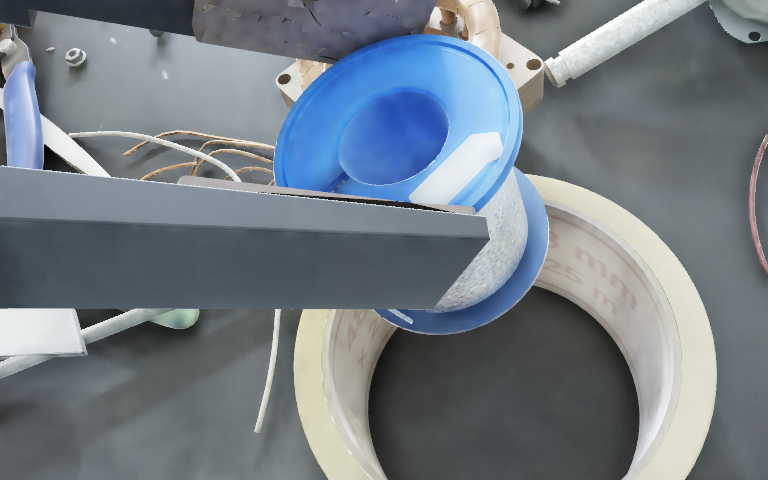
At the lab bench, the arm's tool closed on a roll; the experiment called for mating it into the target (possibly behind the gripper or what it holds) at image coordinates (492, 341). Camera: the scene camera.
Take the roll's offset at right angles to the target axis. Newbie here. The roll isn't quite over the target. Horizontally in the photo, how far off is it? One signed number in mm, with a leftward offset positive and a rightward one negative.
+7 mm
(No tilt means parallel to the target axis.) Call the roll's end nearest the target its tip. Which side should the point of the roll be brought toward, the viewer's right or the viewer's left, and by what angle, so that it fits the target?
The viewer's left, 8.0°
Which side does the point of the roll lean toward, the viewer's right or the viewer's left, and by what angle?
The viewer's right, 8.0°
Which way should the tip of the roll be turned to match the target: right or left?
Left
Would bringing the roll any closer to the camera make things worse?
No
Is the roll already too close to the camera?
No
